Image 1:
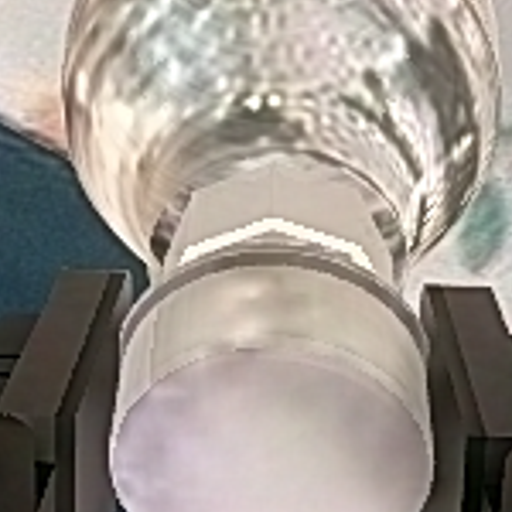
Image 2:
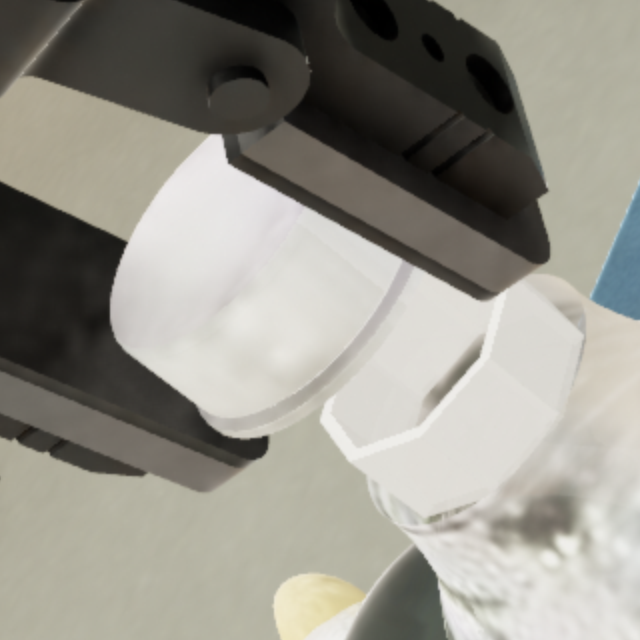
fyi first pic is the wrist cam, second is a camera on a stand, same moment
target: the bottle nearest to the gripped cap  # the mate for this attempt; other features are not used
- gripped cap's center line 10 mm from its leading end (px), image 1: (270, 442)
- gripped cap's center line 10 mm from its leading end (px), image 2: (244, 240)
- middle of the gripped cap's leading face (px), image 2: (319, 299)
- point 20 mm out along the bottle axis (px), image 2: (268, 236)
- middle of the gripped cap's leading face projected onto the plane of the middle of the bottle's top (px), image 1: (274, 287)
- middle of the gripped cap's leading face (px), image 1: (273, 370)
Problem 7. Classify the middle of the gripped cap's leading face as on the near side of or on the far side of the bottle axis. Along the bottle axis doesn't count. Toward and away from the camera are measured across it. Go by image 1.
near side
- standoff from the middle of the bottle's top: 1.33 cm
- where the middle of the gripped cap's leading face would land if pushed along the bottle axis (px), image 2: (415, 374)
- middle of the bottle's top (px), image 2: (413, 349)
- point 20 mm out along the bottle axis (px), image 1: (274, 447)
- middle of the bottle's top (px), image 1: (276, 316)
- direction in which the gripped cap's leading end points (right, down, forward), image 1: [0.04, -0.47, 0.88]
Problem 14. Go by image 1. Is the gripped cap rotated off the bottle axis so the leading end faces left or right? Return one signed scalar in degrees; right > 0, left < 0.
0.6
